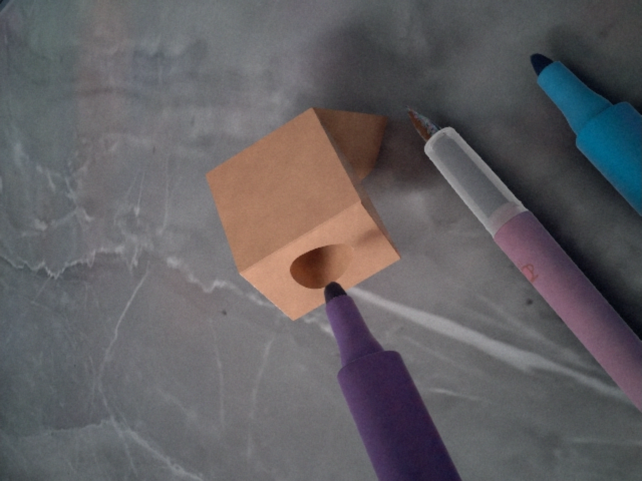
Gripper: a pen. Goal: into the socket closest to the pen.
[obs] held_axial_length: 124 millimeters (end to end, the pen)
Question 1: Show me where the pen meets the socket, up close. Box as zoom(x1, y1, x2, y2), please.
zoom(130, 120, 470, 460)
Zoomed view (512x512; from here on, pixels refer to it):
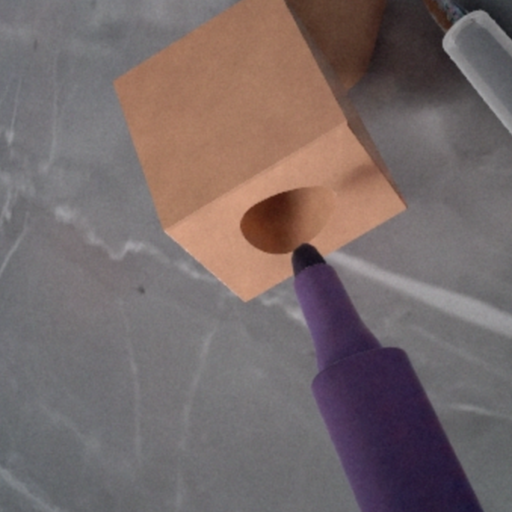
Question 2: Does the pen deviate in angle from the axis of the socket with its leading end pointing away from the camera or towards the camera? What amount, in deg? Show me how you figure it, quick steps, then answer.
Leading end at [300, 243]
30 mm back along its center line: [369, 396]
If it were straight, that would be at [368, 396]
The difference has a component of 0.1 px away from the camera
At about 3.04 px/mm, that's 0.1 / 3.04 = 0.0 mm
Its back end leans asin(0.0 / 30) = 0° that way
=> 0 deg
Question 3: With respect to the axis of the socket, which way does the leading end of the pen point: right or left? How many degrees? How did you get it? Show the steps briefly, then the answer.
Leading end at [300, 243]
30 mm back along its center line: [369, 396]
If it were straight, that would be at [368, 396]
The difference has a component of 0.8 px right
At about 6.77 px/mm, that's 0.8 / 6.77 = 0.1 mm
Its back end leans asin(0.1 / 30) = 0° that way
=> 0 deg
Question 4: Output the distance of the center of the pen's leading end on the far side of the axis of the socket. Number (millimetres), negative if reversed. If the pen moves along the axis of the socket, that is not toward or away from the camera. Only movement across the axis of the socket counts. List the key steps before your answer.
Leading end at [300, 243], socket at [289, 220]
Gap along the axis ≈ 9.2 mm
Pushed straight in, it lands at [282, 202]
Its miss has a component of 18.4 px towards the camera
Scale that way ≈ 3.47 px/mm
Offset = 18.4 / 3.47 = 5.3 mm
=> -5.3
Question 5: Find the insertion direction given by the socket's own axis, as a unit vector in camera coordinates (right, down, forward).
[-0.32, -0.72, 0.62]
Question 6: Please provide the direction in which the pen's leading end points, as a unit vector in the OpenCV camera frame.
[-0.33, -0.72, 0.62]
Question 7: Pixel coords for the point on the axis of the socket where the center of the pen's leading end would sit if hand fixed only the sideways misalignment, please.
[306, 260]
